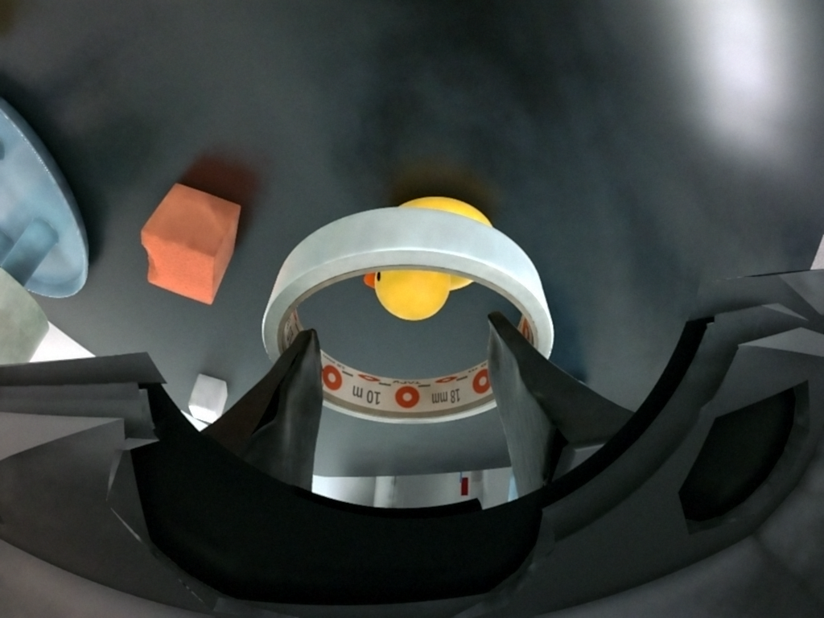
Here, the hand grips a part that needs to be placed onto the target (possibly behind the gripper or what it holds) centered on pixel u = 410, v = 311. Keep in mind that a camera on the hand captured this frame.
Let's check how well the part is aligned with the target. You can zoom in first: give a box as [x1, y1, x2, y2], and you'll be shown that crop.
[190, 40, 660, 510]
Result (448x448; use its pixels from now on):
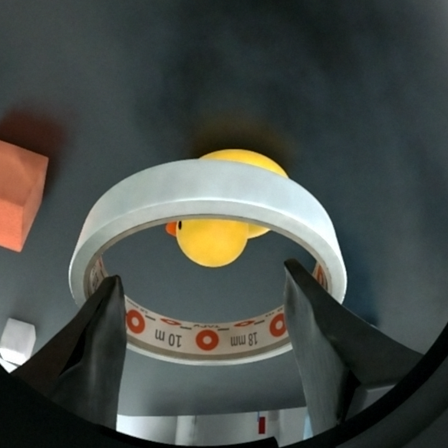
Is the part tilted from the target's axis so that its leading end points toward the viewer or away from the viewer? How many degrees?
5° away
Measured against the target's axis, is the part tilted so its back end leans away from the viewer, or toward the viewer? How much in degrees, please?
5° toward
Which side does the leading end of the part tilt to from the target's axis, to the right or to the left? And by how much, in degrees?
3° left
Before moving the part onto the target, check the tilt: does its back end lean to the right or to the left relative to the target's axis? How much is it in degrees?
3° right
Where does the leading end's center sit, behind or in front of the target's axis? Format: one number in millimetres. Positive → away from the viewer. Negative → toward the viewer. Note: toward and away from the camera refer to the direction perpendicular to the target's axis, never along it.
-6.2
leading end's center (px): [208, 265]
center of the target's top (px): [210, 258]
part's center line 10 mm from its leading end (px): [207, 287]
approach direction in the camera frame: [0.07, -0.79, 0.61]
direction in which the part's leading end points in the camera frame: [0.02, -0.74, 0.67]
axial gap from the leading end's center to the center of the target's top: 7.7 mm
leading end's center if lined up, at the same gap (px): [209, 275]
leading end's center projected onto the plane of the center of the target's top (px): [210, 247]
